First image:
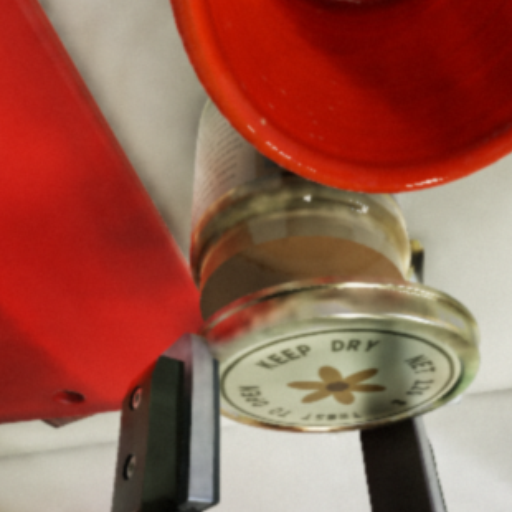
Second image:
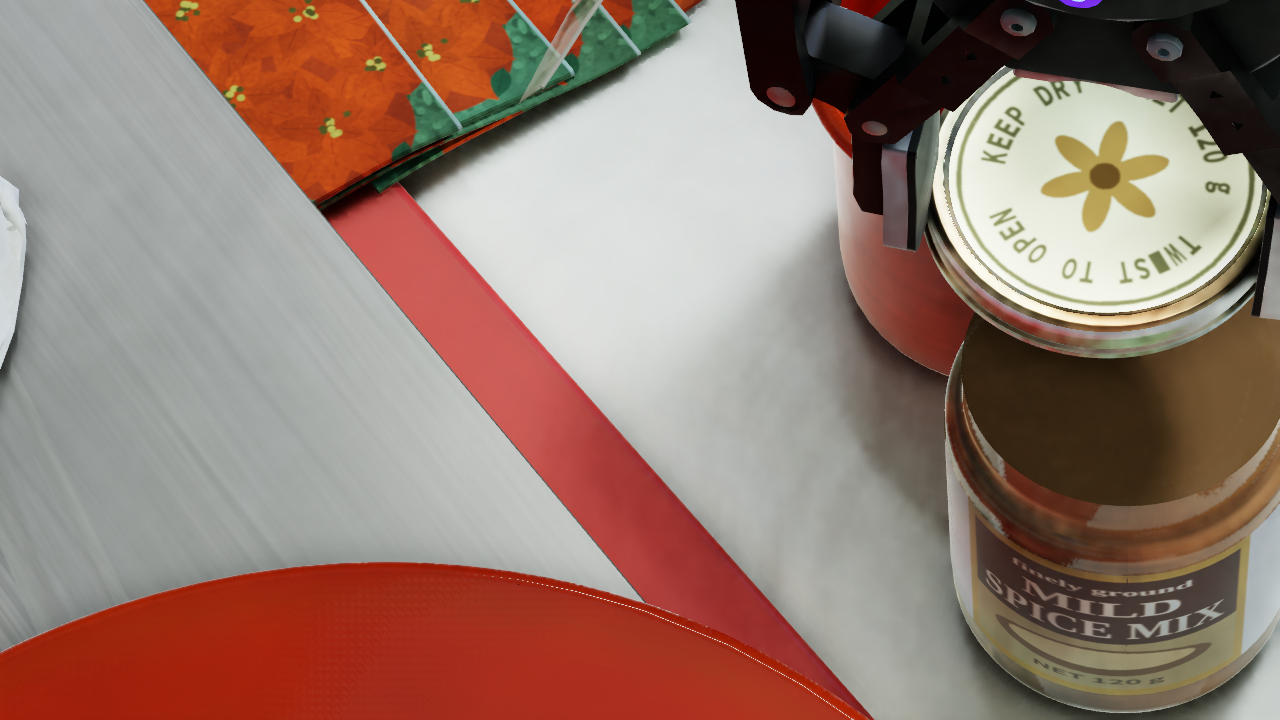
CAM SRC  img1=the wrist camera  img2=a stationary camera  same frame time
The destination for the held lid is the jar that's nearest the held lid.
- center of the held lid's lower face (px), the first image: [335, 358]
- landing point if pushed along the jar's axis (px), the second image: [1102, 282]
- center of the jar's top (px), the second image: [1125, 364]
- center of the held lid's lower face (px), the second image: [1103, 197]
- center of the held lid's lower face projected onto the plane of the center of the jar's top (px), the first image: [325, 268]
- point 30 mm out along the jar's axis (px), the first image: [311, 391]
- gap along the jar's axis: 31.0 mm

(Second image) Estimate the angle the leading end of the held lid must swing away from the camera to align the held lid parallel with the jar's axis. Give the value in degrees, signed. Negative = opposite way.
-4.3

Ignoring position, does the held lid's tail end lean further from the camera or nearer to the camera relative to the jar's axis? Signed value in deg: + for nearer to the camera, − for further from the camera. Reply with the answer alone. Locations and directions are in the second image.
+4.3

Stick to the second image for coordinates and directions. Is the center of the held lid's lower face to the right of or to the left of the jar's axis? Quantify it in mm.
4.9 mm left
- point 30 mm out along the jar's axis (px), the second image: [1127, 283]
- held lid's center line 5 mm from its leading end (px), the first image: [336, 375]
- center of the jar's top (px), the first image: [305, 309]
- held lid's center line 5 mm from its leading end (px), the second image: [1104, 184]

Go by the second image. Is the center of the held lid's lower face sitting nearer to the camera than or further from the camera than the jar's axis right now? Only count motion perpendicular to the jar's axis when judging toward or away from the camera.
further

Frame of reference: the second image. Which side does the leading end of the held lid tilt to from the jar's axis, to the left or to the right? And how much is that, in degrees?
1.4° left

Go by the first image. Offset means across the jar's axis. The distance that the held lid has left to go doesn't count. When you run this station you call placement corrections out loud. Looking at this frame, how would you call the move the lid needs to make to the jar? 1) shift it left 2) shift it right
1

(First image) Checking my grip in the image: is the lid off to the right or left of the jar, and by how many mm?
Right, 7.4 mm
